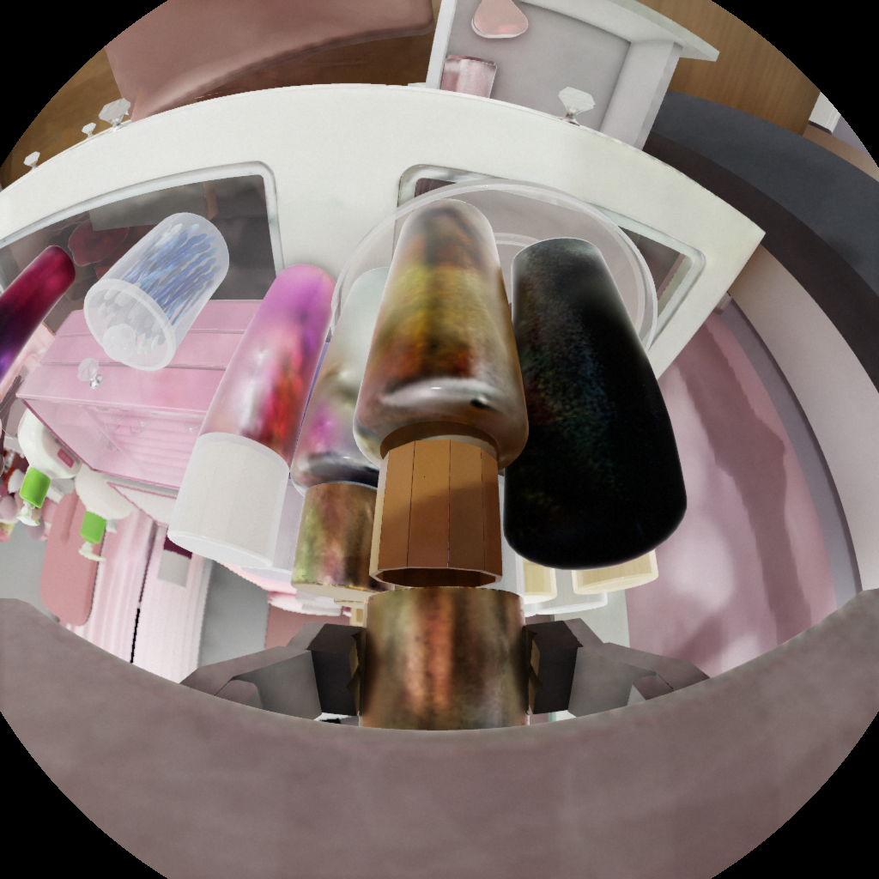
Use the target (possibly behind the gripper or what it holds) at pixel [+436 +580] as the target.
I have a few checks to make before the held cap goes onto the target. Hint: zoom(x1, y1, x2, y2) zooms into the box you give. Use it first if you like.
zoom(290, 470, 580, 760)
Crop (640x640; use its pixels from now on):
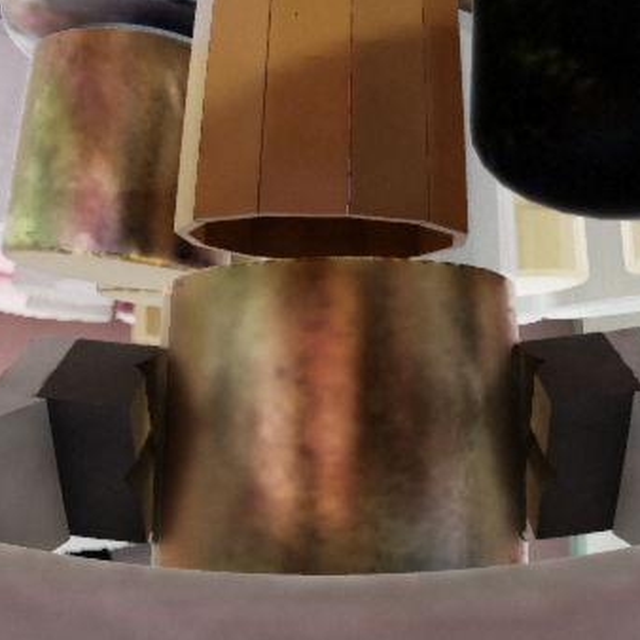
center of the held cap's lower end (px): (339, 299)
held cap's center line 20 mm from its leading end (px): (340, 470)
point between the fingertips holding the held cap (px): (340, 396)
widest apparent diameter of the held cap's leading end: 351 px
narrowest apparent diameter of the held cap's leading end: 73 px
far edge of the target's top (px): (323, 264)
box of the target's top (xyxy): [176, 214, 467, 264]
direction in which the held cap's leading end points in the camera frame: [0.00, -0.78, 0.62]
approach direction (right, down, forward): [0.02, -0.84, 0.54]
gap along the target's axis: 6.6 mm
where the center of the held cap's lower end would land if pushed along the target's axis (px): (340, 244)
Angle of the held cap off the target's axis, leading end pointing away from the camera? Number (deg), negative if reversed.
6.2
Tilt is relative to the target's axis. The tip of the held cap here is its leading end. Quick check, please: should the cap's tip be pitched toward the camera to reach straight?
Yes
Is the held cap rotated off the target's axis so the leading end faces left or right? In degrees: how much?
1.0 deg left
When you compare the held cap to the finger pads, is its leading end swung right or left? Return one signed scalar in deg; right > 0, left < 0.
0.2
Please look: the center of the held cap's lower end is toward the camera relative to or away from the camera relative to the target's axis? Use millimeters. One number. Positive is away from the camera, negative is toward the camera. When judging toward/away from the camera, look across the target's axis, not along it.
0.1
